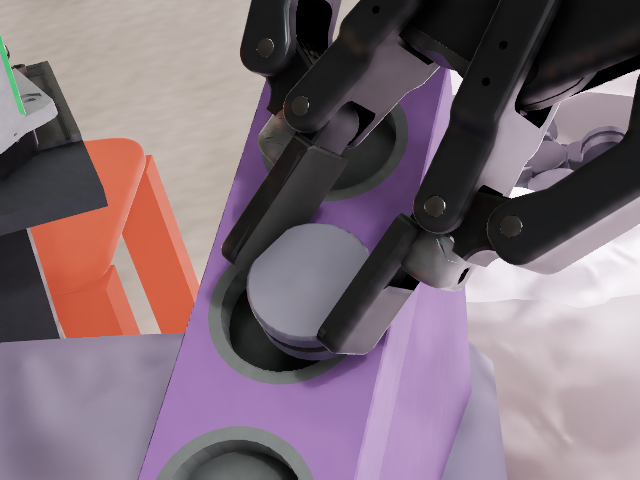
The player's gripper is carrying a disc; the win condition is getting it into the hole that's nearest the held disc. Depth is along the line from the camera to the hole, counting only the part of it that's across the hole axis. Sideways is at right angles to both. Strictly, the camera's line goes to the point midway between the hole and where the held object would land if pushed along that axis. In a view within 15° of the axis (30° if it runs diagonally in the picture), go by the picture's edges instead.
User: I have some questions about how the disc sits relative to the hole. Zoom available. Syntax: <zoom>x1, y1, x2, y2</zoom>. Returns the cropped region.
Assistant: <zoom>110, 110, 470, 470</zoom>
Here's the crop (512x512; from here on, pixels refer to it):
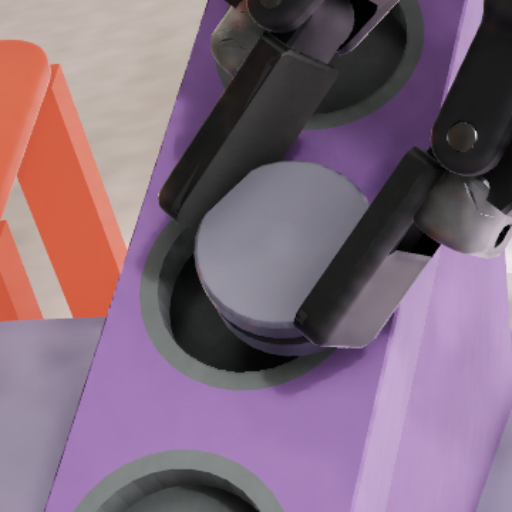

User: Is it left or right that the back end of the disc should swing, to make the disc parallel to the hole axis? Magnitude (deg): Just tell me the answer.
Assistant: 0 degrees

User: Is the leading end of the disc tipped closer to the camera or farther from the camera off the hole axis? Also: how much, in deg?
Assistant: farther, 1 degree

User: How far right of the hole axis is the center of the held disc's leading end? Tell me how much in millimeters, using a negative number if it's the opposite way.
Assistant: 9

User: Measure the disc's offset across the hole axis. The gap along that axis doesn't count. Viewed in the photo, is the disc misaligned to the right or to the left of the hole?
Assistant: Right

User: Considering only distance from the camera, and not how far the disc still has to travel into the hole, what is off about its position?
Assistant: It is too close to the camera

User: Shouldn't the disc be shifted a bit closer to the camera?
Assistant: No
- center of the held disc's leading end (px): (298, 276)
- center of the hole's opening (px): (251, 281)
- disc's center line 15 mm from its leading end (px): (285, 242)
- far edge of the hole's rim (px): (219, 204)
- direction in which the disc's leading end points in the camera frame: [0.16, 0.47, 0.87]
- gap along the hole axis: 2 mm
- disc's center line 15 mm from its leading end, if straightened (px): (284, 241)
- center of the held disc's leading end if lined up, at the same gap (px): (249, 276)
